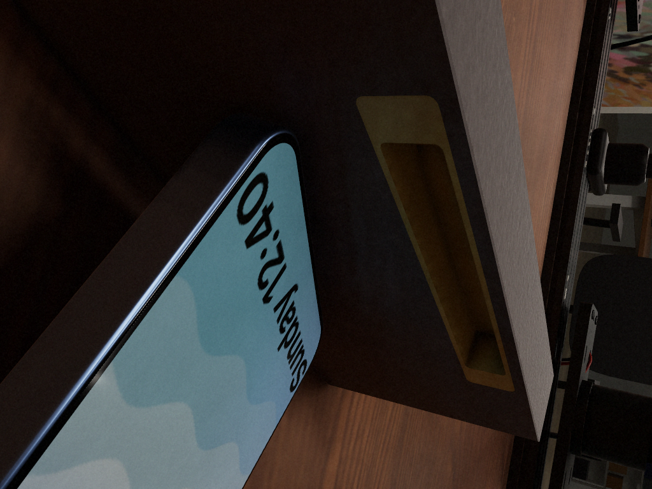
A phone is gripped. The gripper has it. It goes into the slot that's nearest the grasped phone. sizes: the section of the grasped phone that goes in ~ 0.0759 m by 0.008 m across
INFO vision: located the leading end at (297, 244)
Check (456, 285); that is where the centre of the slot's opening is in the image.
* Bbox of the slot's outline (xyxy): [378, 142, 506, 376]
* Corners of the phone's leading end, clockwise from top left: (252, 107), (299, 123), (326, 329), (296, 316)
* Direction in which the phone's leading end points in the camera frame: [0.46, -0.75, 0.48]
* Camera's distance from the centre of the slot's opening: 11.7 cm
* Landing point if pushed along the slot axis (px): (310, 218)
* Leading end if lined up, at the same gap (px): (447, 313)
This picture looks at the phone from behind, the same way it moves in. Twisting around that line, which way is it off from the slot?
Clockwise.
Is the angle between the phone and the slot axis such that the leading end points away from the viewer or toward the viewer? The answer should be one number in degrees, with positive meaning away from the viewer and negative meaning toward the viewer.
1
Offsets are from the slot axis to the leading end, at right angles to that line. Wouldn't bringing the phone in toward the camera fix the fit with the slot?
No
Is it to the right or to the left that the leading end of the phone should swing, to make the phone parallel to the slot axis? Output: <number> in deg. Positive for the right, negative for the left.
-5
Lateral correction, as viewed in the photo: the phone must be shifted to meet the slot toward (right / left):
Right
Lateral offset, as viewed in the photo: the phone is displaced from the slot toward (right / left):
Left
